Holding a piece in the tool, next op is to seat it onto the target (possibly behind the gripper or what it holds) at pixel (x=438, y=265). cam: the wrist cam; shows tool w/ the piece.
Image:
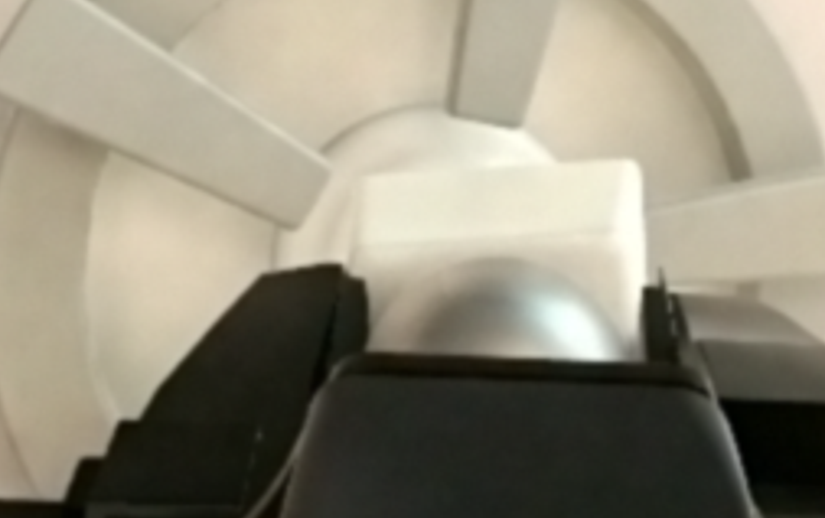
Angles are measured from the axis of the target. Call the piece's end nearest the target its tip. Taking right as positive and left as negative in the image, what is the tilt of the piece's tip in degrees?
12°
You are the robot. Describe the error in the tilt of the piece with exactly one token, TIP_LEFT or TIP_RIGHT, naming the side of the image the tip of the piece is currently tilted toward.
TIP_RIGHT
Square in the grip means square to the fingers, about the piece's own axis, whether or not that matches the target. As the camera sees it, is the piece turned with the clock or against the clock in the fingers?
against
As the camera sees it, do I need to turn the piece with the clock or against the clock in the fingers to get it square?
with
